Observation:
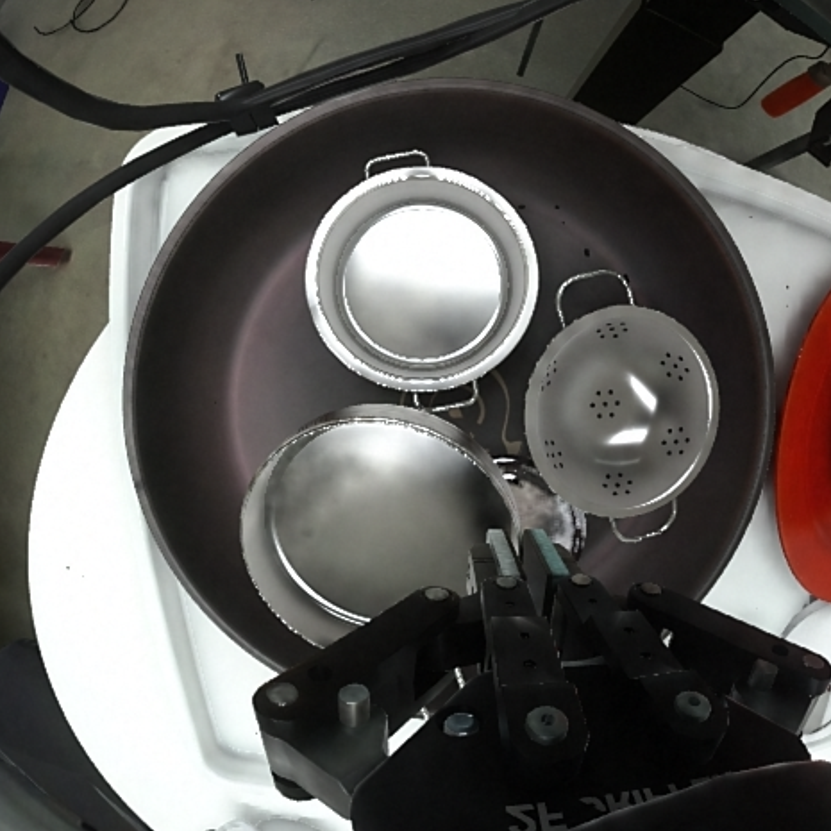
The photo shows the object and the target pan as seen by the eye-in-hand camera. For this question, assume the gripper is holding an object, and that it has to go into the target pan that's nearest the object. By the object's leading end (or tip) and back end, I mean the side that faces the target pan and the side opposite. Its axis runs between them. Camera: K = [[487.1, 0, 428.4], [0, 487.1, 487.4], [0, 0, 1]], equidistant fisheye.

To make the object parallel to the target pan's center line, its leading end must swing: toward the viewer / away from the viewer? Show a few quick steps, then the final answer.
Leading end at (384, 530)
30 mm back along its center line: (370, 575)
If it were straight, that would be at (376, 568)
The difference has a component of 7.7 px away from the viewer
At about 2.78 px/mm, that's 7.7 / 2.78 = 2.8 mm
Its back end leans asin(2.8 / 30) = 5° that way, so its leading end points toward the viewer
Answer: Away
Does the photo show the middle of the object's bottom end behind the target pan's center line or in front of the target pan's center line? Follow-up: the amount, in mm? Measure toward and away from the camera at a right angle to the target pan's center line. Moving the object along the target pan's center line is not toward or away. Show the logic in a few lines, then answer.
Leading end at (384, 530), target pan at (462, 439)
Gap along the axis ≈ 28.0 mm
Pushed straight in, it lands at (390, 504)
Its miss has a component of 66.4 px away from the viewer
Scale that way ≈ 2.32 px/mm
Offset = 66.4 / 2.32 = 28.6 mm
Answer: Behind, 28.6 mm
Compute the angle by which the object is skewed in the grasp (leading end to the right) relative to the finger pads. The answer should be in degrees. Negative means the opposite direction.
4
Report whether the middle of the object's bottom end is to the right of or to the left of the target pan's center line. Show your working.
Leading end at (384, 530), target pan at (462, 439)
Gap along the axis ≈ 28.0 mm
Pushed straight in, it lands at (390, 504)
Its miss has a component of 71.2 px to the left
Scale that way ≈ 2.42 px/mm
Offset = 71.2 / 2.42 = 29.4 mm
Answer: Left
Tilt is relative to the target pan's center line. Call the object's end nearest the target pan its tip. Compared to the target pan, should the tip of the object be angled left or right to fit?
Left.
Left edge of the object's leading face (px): (266, 522)
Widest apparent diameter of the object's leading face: 249 px
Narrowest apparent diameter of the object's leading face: 217 px
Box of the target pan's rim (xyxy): [134, 87, 766, 713]
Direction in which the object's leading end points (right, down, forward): [0.07, -0.40, 0.91]
